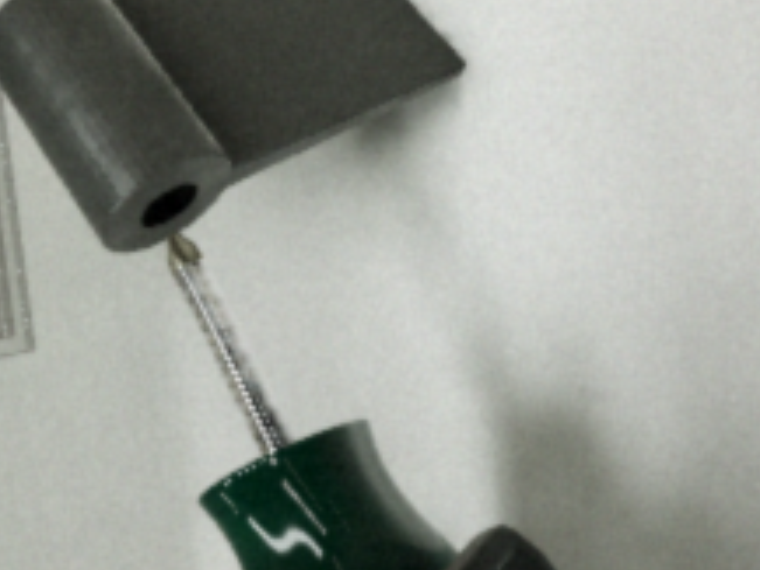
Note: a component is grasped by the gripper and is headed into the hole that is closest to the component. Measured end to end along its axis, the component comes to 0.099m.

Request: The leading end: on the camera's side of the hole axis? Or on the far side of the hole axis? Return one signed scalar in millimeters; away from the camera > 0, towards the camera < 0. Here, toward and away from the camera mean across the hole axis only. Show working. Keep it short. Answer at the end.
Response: Leading end at (172, 235), hole at (169, 205)
Gap along the axis ≈ 2.2 mm
Pushed straight in, it lands at (165, 225)
Its miss has a component of 14.2 px away from the camera
Scale that way ≈ 2.39 px/mm
Offset = 14.2 / 2.39 = 5.9 mm
Final answer: +5.9
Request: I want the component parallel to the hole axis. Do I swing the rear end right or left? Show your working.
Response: Leading end at (172, 235)
50 mm back along its center line: (310, 516)
If it were straight, that would be at (348, 491)
The difference has a component of 46.0 px left
At about 6.78 px/mm, that's 46.0 / 6.78 = 6.8 mm
Its rear end leans asin(6.8 / 50) = 8° that way, so its leading end points right
Final answer: right
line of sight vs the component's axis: 70°
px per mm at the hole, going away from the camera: 2.5
